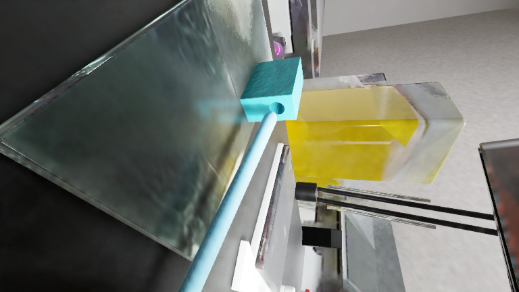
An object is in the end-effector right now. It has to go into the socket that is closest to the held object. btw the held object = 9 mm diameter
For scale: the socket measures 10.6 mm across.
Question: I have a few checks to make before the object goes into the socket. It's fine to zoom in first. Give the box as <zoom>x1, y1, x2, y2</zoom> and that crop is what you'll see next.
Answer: <zoom>220, 80, 320, 180</zoom>
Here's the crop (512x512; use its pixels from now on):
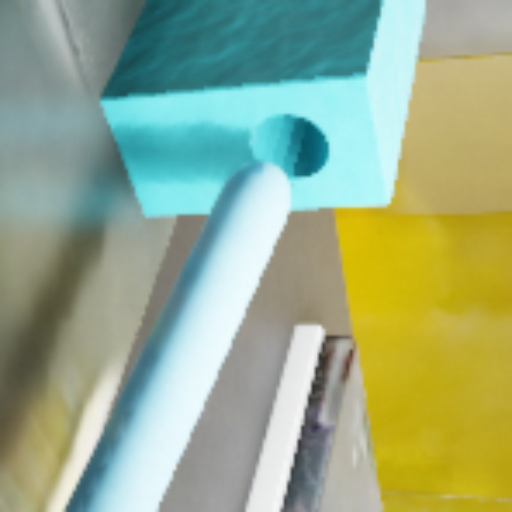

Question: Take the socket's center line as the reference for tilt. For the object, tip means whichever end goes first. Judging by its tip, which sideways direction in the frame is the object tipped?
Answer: Right

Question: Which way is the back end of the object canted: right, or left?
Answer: It's canted left.

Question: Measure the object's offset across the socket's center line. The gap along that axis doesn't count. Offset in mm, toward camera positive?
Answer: -1.0 mm

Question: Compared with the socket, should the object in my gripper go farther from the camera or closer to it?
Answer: It should go closer to the camera.

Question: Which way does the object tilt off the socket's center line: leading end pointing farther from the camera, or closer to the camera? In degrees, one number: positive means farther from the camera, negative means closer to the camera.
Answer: -3

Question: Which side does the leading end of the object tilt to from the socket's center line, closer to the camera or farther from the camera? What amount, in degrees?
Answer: 3° closer

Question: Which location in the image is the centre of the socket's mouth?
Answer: (289, 147)

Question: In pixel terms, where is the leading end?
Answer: (264, 181)

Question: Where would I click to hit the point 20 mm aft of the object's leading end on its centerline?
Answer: (212, 290)

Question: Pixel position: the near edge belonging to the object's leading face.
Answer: (269, 159)

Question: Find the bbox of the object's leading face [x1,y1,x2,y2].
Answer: [236, 157, 292, 203]

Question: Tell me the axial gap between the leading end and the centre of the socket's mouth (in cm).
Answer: 0.66

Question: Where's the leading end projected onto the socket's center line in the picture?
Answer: (280, 179)

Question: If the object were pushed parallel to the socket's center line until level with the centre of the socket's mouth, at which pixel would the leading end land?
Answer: (273, 149)
